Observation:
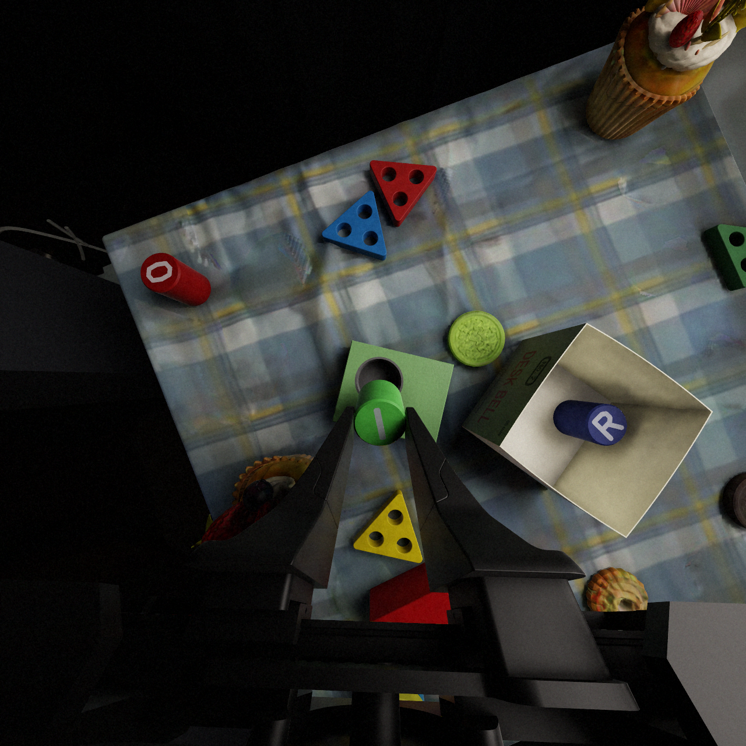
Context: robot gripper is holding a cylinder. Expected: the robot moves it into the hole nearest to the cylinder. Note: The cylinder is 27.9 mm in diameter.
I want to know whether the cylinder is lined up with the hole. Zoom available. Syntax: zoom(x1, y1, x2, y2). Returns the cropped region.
zoom(320, 320, 460, 460)
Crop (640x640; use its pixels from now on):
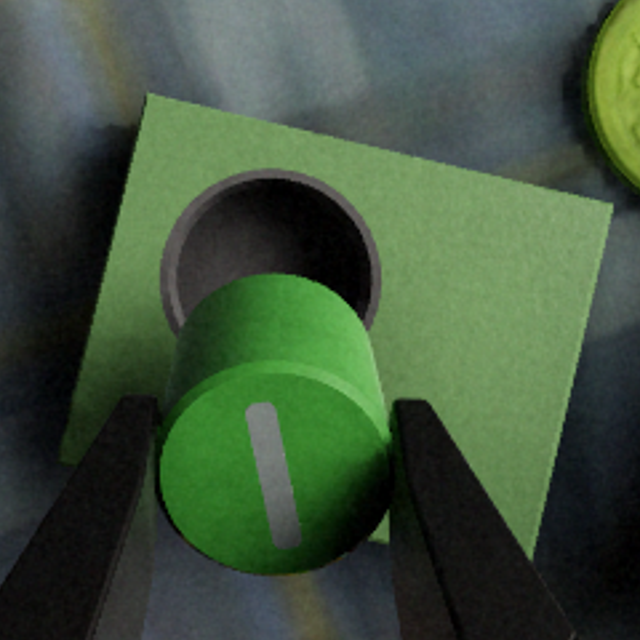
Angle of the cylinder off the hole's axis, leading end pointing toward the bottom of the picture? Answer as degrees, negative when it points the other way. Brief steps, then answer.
Leading end at [272, 364]
30 mm back along its center line: [274, 477]
If it were straight, that would be at [279, 388]
The difference has a component of 91.1 px toward the bottom of the picture
At about 8.93 px/mm, that's 91.1 / 8.93 = 10.2 mm
Its back end leans asin(10.2 / 30) = 20° that way, so its leading end points toward the top of the picture
Final answer: -20
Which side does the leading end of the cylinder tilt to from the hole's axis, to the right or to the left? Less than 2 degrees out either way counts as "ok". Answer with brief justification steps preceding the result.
Leading end at [272, 364]
30 mm back along its center line: [274, 477]
If it were straight, that would be at [279, 388]
The difference has a component of 4.8 px to the left
At about 8.89 px/mm, that's 4.8 / 8.89 = 0.5 mm
Its back end leans asin(0.5 / 30) = 1° that way, so its leading end points to the right
Final answer: ok
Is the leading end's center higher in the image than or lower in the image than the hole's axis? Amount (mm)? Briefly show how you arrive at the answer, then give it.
Leading end at [272, 364], hole at [270, 279]
Gap along the axis ≈ 15.9 mm
Pushed straight in, it lands at [270, 355]
Its miss has a component of 75.8 px toward the bottom of the picture
Scale that way ≈ 6.4 px/mm
Offset = 75.8 / 6.4 = 11.8 mm
Final answer: 11.8 mm lower
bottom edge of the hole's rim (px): [270, 381]
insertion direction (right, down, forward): [0.00, 0.03, 1.00]
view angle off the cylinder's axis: 25 degrees
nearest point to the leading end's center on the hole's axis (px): [273, 280]
